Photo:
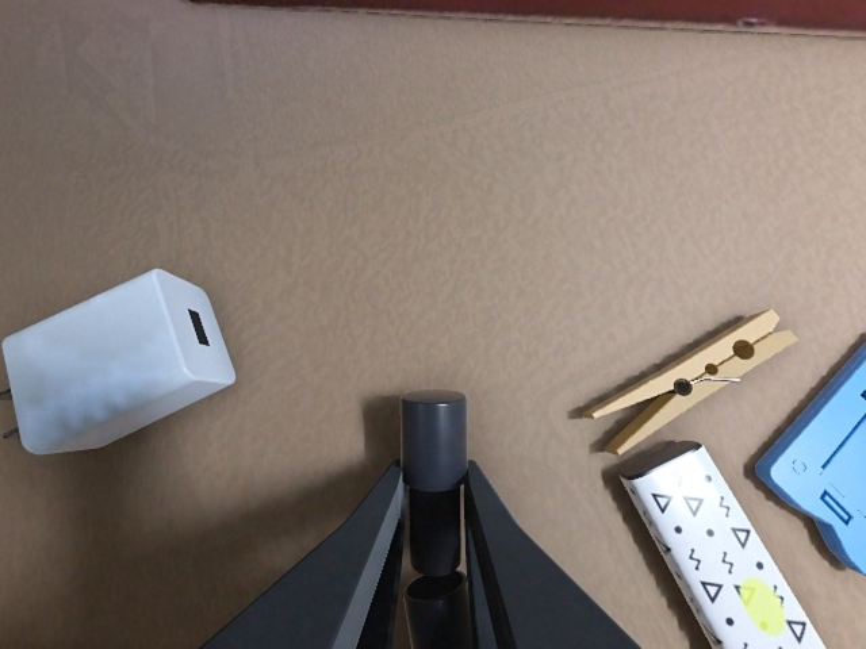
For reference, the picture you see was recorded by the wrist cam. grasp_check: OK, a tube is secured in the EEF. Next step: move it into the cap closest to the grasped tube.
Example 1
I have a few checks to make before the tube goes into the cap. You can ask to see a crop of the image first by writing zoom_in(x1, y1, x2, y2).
zoom_in(280, 299, 630, 649)
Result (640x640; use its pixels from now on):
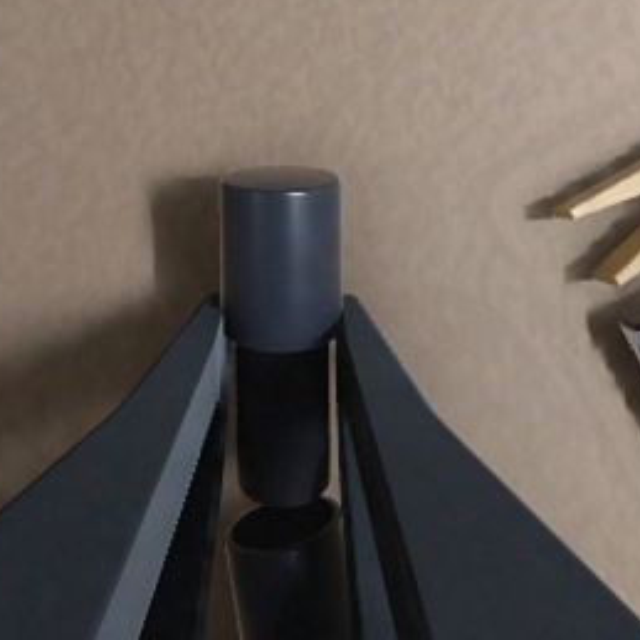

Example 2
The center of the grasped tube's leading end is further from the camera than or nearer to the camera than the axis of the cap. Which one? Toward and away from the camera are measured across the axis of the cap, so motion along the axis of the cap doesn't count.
nearer

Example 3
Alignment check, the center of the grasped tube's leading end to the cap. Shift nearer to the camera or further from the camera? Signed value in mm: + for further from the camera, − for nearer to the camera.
2.9

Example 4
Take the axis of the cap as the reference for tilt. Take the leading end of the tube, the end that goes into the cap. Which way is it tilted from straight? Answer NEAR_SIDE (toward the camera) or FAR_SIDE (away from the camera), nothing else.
FAR_SIDE

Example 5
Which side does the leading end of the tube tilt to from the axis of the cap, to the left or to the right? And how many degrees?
9° left

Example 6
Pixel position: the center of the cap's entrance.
(282, 521)

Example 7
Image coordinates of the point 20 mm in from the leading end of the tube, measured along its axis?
(282, 338)

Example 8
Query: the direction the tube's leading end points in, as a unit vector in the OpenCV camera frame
[0.01, 1.00, 0.02]

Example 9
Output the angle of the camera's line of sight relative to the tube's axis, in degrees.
56

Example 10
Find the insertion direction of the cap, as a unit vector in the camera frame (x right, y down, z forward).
[0.20, 0.95, -0.23]

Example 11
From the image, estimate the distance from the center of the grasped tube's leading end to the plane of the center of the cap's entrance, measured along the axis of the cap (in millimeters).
6.9

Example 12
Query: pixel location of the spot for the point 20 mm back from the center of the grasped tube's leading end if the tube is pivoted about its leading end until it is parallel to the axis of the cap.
(257, 330)

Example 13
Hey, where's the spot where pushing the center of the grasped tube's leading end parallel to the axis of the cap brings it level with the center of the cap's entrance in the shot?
(293, 528)
